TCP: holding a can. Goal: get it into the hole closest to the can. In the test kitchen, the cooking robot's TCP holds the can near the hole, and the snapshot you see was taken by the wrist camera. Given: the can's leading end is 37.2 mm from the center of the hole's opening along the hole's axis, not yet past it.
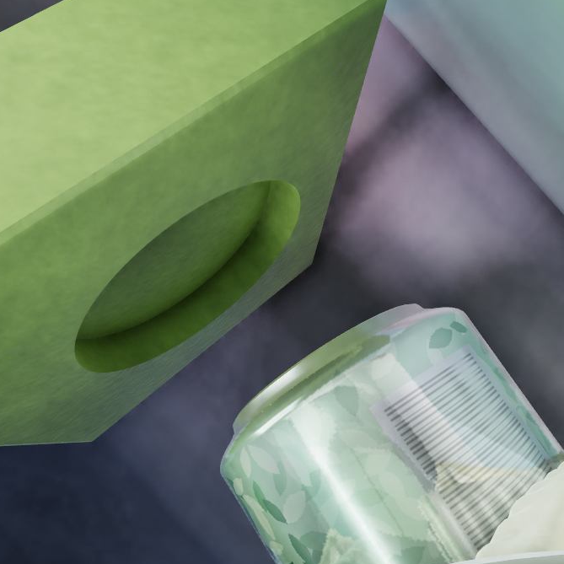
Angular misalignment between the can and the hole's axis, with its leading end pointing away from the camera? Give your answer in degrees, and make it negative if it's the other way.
8
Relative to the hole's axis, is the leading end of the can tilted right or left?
right
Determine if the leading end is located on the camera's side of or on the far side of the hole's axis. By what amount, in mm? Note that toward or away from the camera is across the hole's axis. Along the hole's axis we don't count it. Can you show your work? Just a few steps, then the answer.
Leading end at (328, 367), hole at (202, 284)
Gap along the axis ≈ 37.2 mm
Pushed straight in, it lands at (221, 249)
Its miss has a component of 14.3 px towards the camera
Scale that way ≈ 1.5 px/mm
Offset = 14.3 / 1.5 = 9.5 mm
So: camera's side, 9.5 mm
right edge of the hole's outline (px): (300, 200)
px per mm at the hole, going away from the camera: 1.4
